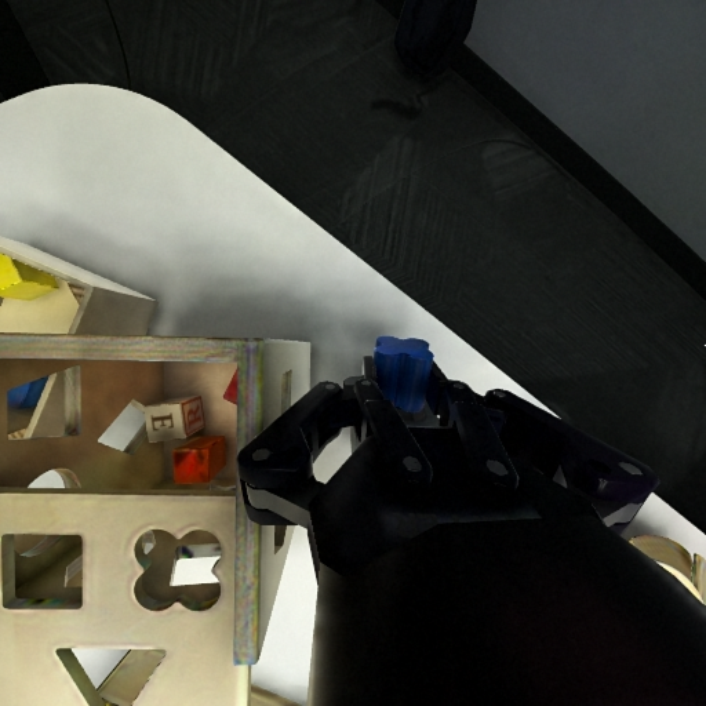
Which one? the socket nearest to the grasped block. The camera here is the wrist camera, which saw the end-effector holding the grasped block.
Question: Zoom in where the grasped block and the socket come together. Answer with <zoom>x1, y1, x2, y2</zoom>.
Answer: <zoom>310, 300, 450, 440</zoom>
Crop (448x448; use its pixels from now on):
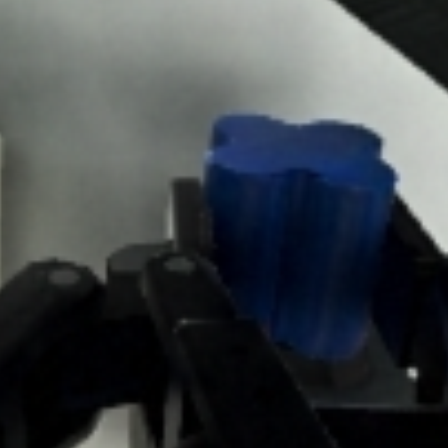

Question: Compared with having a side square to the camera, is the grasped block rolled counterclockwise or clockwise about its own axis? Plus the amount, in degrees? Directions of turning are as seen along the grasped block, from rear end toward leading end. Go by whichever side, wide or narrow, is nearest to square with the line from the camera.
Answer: 5 degrees counterclockwise

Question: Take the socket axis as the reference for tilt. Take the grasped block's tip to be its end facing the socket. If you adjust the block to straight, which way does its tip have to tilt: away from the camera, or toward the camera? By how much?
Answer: Away from the camera, 4 degrees

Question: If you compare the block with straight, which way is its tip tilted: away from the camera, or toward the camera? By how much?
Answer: Toward the camera, 4 degrees

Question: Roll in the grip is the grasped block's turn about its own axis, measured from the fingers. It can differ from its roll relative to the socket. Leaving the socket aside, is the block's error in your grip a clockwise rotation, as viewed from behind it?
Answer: Yes

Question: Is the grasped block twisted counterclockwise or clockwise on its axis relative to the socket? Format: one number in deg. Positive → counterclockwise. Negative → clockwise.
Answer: -10

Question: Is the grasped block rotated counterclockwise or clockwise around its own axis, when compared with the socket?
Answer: Clockwise

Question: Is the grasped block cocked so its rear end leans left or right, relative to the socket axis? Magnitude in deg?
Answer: 1 degree left

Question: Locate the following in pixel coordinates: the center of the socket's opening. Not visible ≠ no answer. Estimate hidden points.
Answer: (272, 331)

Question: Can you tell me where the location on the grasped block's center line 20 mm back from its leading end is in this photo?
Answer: (286, 230)

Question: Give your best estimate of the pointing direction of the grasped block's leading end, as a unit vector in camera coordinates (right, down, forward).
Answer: [-0.04, 0.91, 0.40]

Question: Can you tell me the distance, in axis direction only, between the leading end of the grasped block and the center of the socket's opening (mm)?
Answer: 6.7

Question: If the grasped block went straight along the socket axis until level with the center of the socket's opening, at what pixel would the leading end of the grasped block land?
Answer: (272, 332)

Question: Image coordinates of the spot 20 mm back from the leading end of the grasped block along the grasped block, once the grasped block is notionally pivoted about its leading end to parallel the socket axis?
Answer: (287, 233)
